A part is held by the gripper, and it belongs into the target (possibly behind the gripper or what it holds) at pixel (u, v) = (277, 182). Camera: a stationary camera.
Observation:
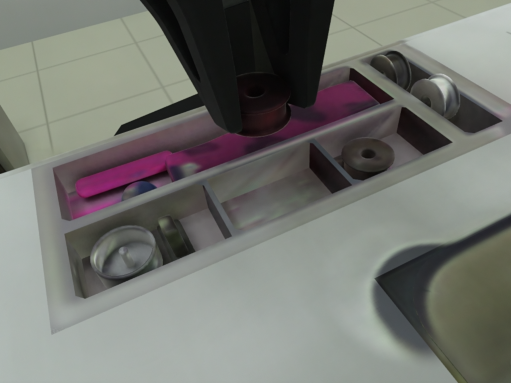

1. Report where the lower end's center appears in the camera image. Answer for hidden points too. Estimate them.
(256, 115)

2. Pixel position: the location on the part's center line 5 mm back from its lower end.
(255, 101)

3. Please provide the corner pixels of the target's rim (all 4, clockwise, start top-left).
(206, 179), (309, 139), (352, 185), (237, 234)

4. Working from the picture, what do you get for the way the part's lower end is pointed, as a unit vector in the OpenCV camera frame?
[0.08, 0.68, 0.73]

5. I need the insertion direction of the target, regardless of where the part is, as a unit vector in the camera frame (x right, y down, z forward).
[0.08, 0.69, 0.72]

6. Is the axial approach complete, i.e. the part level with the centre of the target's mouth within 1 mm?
No

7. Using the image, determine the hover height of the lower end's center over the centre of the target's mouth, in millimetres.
32

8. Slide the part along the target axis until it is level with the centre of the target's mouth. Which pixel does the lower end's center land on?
(264, 188)

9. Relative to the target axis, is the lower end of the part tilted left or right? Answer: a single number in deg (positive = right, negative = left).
0

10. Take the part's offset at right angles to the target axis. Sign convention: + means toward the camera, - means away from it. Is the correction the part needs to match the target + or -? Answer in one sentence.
The correction is -.

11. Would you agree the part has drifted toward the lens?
Yes

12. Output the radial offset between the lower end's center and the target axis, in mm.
6

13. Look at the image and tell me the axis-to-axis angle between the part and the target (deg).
0
